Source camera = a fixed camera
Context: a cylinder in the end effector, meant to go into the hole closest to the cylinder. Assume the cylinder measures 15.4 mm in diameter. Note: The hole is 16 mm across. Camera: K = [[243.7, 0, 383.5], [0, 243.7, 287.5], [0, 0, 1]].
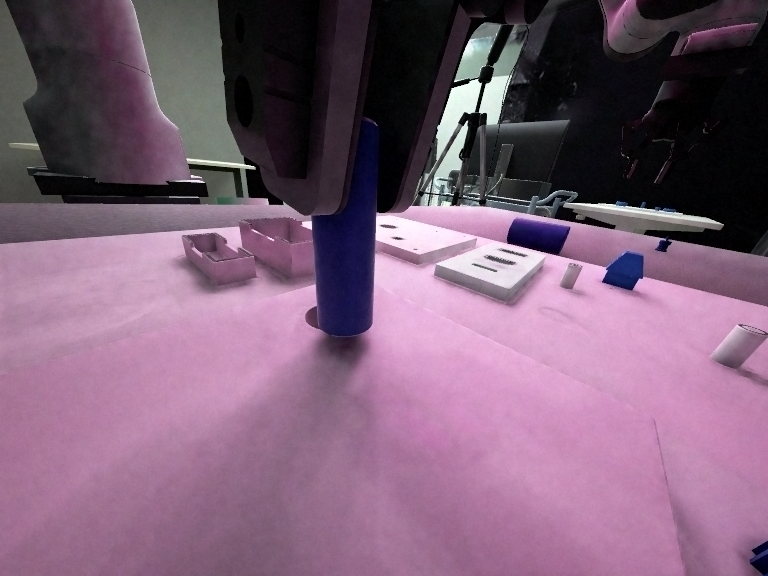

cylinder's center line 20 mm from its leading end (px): (345, 255)
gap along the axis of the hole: 4 mm
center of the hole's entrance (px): (330, 315)
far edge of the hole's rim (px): (331, 303)
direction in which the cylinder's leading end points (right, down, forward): [-0.05, 0.93, 0.37]

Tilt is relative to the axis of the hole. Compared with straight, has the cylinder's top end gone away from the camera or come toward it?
Away
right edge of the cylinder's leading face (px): (372, 322)
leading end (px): (345, 323)
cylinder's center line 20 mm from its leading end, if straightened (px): (349, 257)

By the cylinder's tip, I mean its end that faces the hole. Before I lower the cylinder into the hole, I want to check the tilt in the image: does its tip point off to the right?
Yes

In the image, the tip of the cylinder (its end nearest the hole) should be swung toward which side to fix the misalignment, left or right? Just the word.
left
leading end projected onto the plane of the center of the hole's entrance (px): (345, 335)

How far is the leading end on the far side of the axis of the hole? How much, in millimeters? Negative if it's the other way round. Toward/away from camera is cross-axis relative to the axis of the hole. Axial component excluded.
-11

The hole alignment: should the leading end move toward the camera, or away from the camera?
away
